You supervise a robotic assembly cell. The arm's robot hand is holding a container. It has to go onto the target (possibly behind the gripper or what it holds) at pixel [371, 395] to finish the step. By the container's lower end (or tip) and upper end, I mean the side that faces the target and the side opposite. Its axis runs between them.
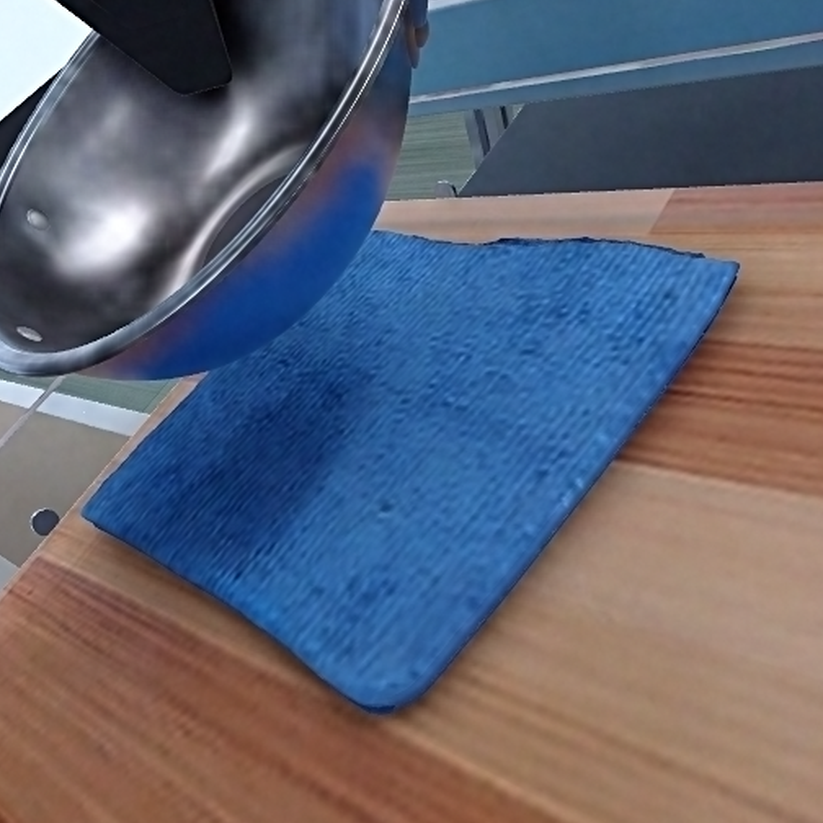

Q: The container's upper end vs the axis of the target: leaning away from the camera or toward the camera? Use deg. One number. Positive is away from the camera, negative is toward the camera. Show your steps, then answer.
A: If it were straight, the container would be seen about 67° from end-on
It's seen about 61° from end-on
Its upper end leans 67 - 61 = 6° toward the camera, so its lower end points away from the camera
Final answer: -6
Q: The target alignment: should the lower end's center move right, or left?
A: Right
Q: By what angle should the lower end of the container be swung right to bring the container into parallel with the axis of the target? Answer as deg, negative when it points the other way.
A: -12
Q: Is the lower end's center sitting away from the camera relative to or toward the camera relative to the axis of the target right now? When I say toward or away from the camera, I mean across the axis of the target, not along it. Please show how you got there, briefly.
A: Lower end at x=267, y=247, target at x=371, y=395
Gap along the axis ≈ 27.1 mm
Pushed straight on, it lands at x=325, y=356
Its miss has a component of 56.5 px away from the camera
Scale that way ≈ 2.69 px/mm
Offset = 56.5 / 2.69 = 21.0 mm
Final answer: Away
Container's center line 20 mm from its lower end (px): x=192, y=160
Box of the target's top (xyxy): [73, 218, 746, 735]
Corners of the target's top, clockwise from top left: x=353, y=218, x=746, y=251, x=404, y=735, x=73, y=509
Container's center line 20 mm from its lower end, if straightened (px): x=210, y=140
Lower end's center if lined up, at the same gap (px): x=314, y=281
